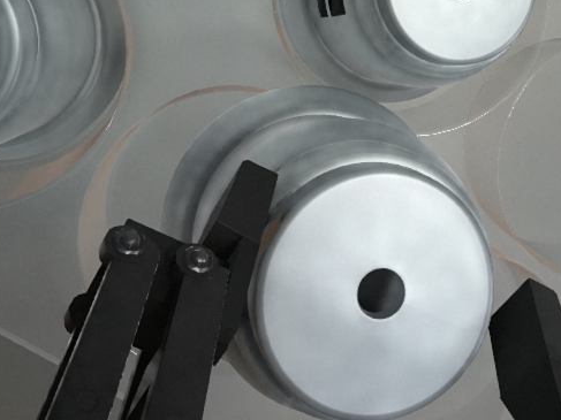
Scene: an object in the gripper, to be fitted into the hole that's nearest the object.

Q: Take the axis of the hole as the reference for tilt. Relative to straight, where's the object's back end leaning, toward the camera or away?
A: It's leaning toward the camera.
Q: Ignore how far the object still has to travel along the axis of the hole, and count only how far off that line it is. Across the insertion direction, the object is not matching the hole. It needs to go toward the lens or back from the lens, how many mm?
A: Back from the lens, 1.6 mm.
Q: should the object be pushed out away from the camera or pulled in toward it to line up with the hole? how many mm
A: pushed out away from the camera, 1.6 mm
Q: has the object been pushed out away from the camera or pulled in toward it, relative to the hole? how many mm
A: pulled in toward the camera, 1.6 mm
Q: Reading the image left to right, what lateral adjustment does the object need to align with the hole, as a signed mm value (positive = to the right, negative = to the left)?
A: -23.8 mm
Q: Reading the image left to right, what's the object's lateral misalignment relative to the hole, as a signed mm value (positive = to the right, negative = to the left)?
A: +23.8 mm
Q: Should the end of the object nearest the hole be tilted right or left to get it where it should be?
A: right
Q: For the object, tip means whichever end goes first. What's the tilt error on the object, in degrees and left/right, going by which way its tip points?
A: 3.4° left
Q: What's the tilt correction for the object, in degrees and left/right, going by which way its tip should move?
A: 3.4° right
